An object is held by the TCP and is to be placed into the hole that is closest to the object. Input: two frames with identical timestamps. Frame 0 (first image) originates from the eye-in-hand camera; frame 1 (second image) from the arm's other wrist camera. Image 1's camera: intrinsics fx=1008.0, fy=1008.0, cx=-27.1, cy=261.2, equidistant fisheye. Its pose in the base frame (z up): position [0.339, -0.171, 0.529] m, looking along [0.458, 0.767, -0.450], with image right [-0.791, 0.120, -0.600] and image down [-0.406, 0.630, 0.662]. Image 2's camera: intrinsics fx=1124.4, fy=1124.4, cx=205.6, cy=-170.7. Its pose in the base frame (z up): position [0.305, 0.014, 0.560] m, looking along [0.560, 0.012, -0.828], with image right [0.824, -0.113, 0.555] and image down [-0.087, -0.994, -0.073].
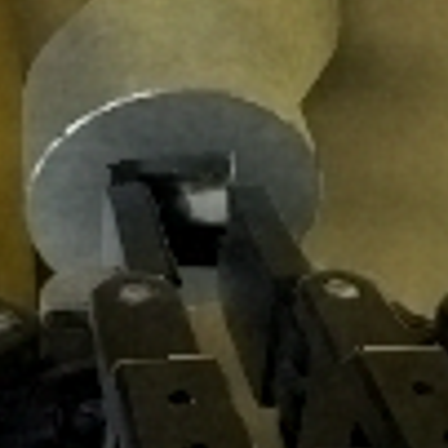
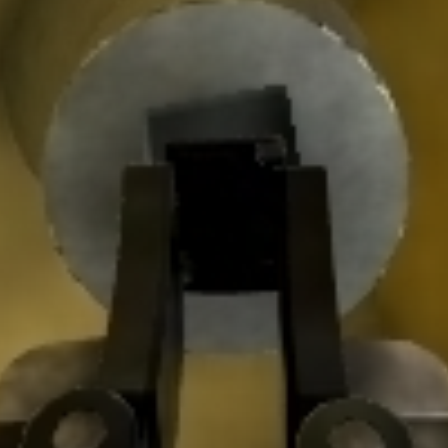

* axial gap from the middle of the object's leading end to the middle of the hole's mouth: 0.0041 m
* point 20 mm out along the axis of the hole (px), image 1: [190, 293]
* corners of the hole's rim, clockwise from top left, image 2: [134, 107], [286, 83], [315, 254], [164, 277]
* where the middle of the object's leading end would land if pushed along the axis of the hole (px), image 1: [177, 203]
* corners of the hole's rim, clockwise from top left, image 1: [107, 162], [237, 149], [236, 254], [118, 266]
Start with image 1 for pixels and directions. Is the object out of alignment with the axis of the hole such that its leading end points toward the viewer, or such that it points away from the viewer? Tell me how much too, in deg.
4 deg away
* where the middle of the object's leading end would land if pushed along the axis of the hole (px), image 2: [224, 193]
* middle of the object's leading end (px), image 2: [223, 204]
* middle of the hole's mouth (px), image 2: [224, 181]
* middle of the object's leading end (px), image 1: [180, 219]
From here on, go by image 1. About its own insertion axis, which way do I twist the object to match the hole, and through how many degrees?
Counterclockwise, through 9 degrees.
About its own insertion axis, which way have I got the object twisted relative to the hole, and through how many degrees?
Clockwise, through 9 degrees.
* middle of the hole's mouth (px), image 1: [176, 210]
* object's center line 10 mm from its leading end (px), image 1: [187, 256]
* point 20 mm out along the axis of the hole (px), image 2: [221, 240]
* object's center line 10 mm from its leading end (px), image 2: [223, 239]
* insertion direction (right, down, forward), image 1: [0.02, -0.72, 0.69]
